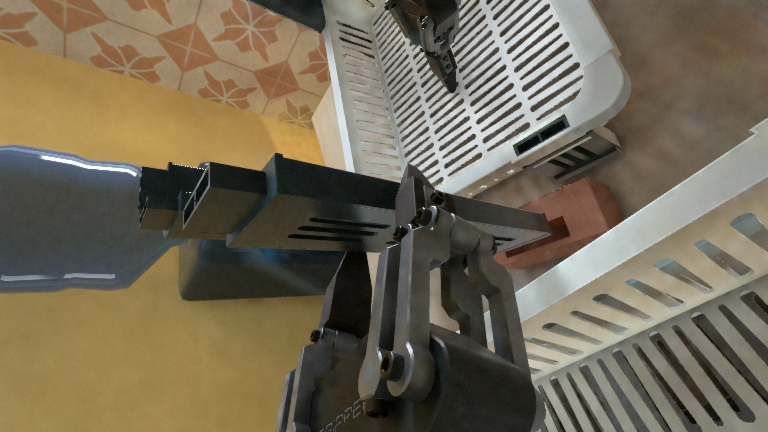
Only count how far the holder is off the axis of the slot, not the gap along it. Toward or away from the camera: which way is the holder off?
Toward the camera
